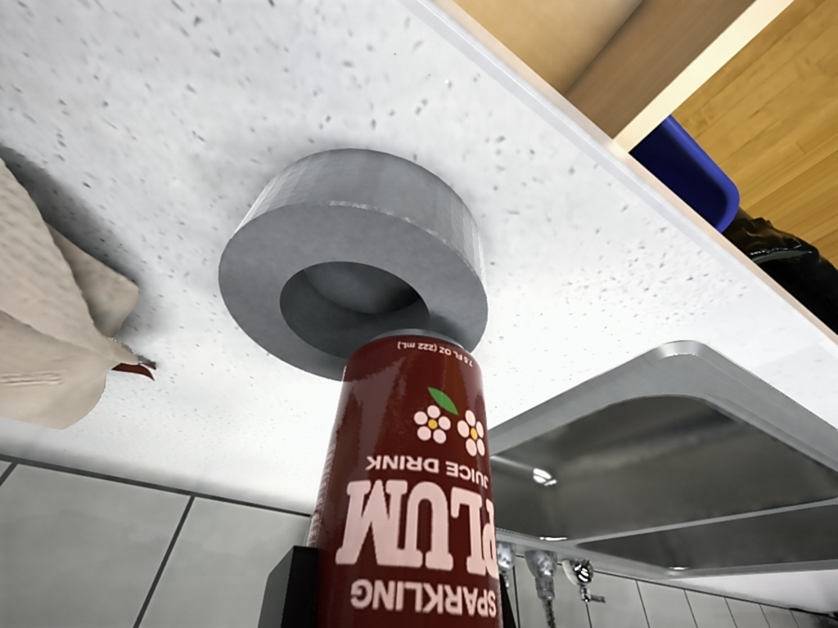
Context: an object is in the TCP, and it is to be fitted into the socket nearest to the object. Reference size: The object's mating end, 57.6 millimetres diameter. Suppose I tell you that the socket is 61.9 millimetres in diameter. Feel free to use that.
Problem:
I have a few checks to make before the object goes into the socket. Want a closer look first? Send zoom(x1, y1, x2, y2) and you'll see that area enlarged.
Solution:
zoom(10, 138, 500, 628)
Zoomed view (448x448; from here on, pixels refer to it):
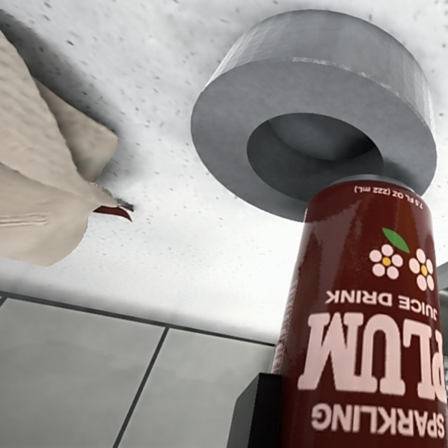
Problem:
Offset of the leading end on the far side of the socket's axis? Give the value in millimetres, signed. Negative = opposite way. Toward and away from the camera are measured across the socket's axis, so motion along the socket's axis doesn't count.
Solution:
12.5
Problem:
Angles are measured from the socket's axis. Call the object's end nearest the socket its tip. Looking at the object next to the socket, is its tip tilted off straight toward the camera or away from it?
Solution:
Its tip is tilted off toward the camera.
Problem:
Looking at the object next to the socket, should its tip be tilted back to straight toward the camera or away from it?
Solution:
Its tip should be tilted back away from the camera.
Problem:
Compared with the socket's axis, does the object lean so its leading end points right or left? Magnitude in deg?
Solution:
Left, 1 deg
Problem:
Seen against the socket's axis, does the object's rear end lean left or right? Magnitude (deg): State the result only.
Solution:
Right, 1 deg
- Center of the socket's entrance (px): x=316, y=165
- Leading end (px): x=370, y=203
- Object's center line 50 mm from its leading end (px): x=362, y=316
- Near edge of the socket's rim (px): x=318, y=113
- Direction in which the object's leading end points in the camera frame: [0.05, -0.76, 0.64]
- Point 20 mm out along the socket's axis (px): x=307, y=201
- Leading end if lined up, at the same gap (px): x=313, y=178
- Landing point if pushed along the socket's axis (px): x=371, y=190
